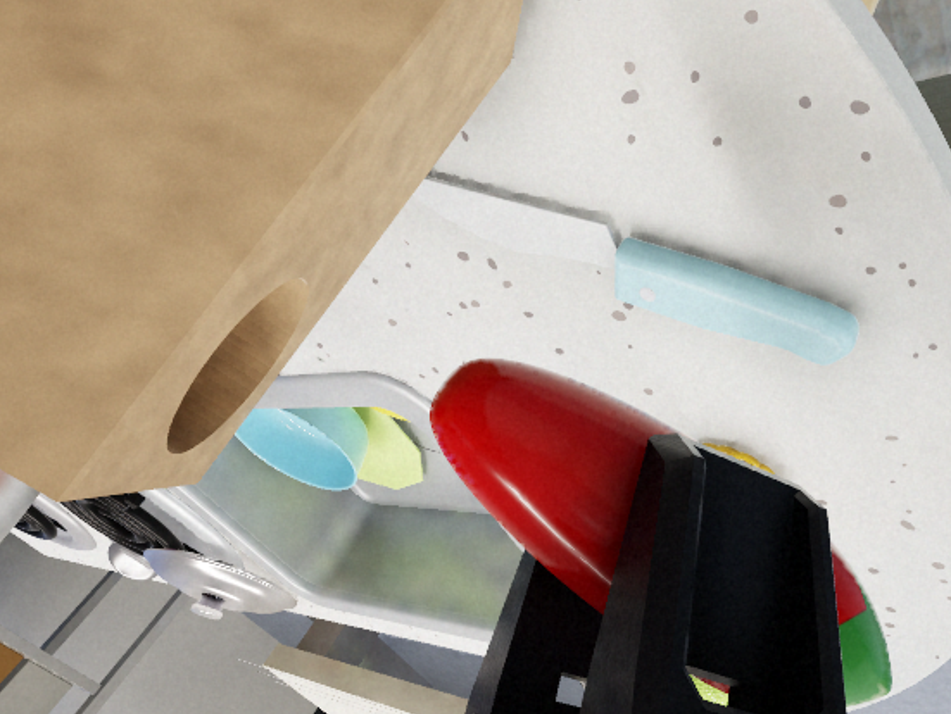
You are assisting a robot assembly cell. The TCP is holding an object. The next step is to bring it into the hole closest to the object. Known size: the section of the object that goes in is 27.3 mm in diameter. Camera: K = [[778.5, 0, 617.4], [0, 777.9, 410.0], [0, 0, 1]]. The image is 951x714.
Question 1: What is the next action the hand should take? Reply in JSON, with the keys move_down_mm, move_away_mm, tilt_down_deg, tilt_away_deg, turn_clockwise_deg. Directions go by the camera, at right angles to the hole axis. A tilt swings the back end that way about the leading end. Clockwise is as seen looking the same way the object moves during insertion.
{"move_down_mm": 13.2, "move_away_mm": 12.2, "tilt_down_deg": -1, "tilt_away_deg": -7, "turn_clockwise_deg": 0}
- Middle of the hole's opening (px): (242, 365)
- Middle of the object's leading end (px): (443, 383)
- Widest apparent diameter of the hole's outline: 218 px
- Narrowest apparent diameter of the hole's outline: 55 px
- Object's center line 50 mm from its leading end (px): (714, 571)
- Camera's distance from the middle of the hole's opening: 12.5 cm
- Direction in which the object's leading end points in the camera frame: [-0.78, -0.57, -0.27]
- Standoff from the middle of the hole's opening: 25.2 mm
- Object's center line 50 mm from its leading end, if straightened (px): (731, 574)
